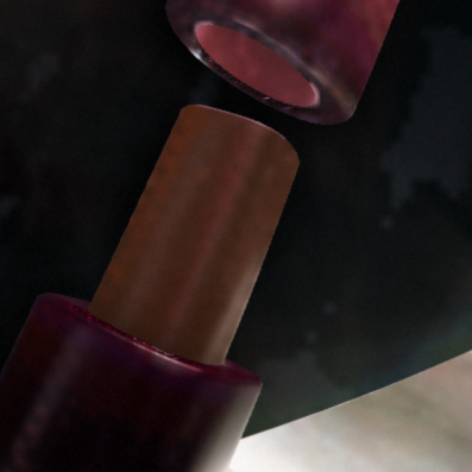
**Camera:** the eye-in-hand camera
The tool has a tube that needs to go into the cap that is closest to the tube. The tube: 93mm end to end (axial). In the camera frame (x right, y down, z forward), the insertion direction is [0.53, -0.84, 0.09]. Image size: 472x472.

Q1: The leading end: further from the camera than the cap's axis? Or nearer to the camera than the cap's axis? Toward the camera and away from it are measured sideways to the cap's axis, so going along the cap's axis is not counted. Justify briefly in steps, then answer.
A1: Leading end at (243, 132), cap at (255, 67)
Gap along the axis ≈ 5.2 mm
Pushed straight in, it lands at (272, 83)
Its miss has a component of 4.9 px further from the camera
Scale that way ≈ 3.41 px/mm
Offset = 4.9 / 3.41 = 1.4 mm
So: Further

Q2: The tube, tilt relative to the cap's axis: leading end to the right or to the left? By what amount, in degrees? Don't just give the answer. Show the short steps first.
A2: Leading end at (243, 132)
30 mm back along its center line: (107, 449)
If it were straight, that would be at (62, 422)
The difference has a component of 51.5 px to the right
At about 11.5 px/mm, that's 51.5 / 11.5 = 4.5 mm
Its rear end leans asin(4.5 / 30) = 9° that way, so its leading end points to the left
So: Left, 9°

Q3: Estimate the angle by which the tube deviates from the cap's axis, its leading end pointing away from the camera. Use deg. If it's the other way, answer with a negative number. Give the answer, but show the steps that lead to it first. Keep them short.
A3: If it were straight, the tube would be seen about 78° from end-on
It's seen about 77° from end-on
Its rear end leans 78 - 77 = 1° nearer to the camera, so its leading end points further from the camera
So: 1

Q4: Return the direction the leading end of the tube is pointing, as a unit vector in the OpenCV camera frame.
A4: [0.39, -0.91, 0.13]

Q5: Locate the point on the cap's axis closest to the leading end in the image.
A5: (225, 117)
